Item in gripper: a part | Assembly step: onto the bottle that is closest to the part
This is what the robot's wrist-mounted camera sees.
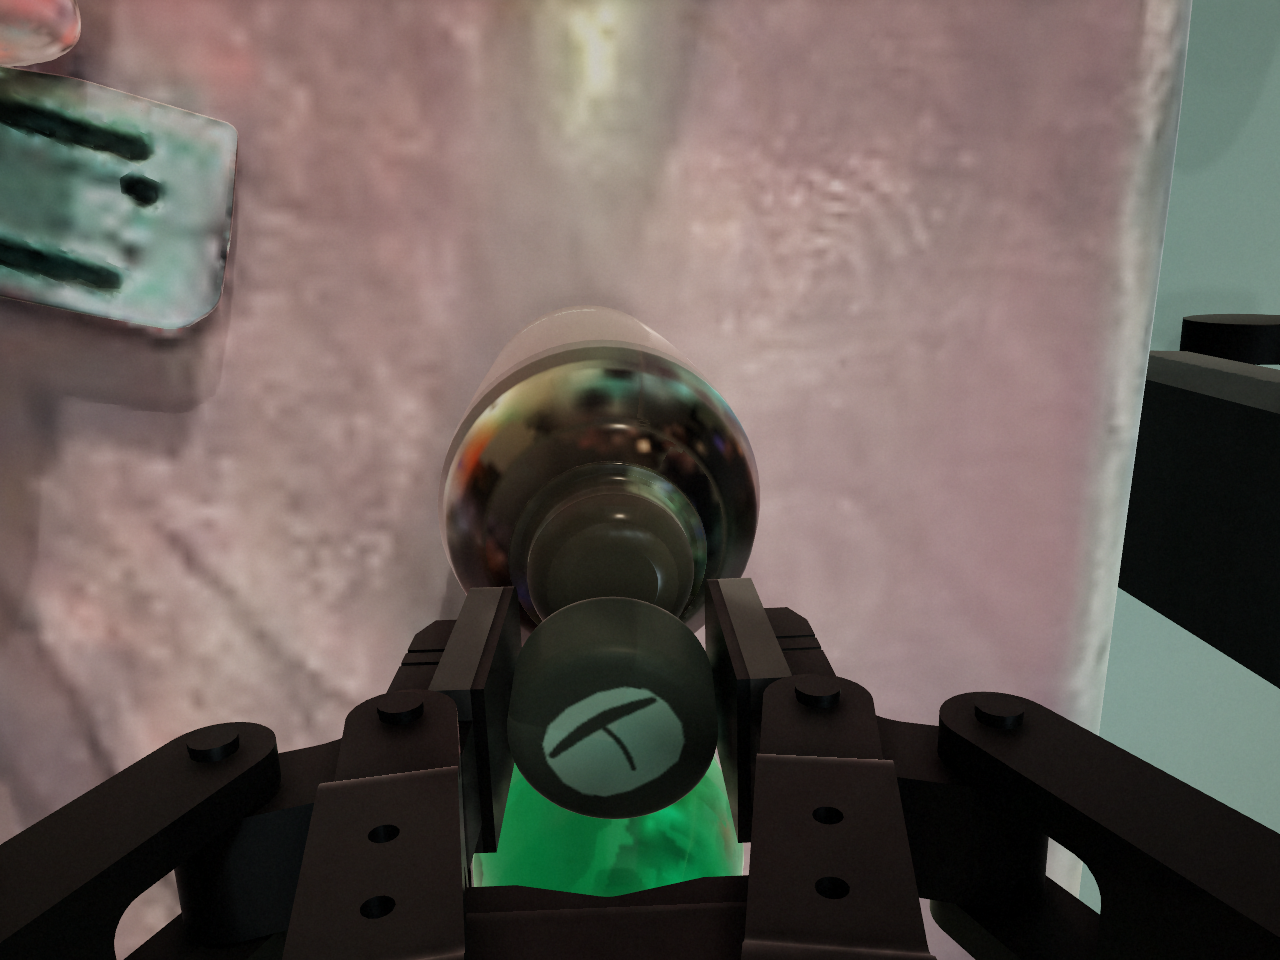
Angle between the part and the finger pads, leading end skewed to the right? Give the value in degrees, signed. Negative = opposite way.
-0.2

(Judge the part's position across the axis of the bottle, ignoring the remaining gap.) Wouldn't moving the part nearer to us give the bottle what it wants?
Yes

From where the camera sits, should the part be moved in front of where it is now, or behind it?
in front

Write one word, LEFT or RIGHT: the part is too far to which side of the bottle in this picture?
LEFT

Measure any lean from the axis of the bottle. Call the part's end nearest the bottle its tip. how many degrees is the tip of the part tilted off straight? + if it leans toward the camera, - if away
+8.1°
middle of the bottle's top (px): (613, 587)
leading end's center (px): (614, 677)
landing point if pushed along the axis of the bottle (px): (611, 663)
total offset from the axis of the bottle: 12.3 mm
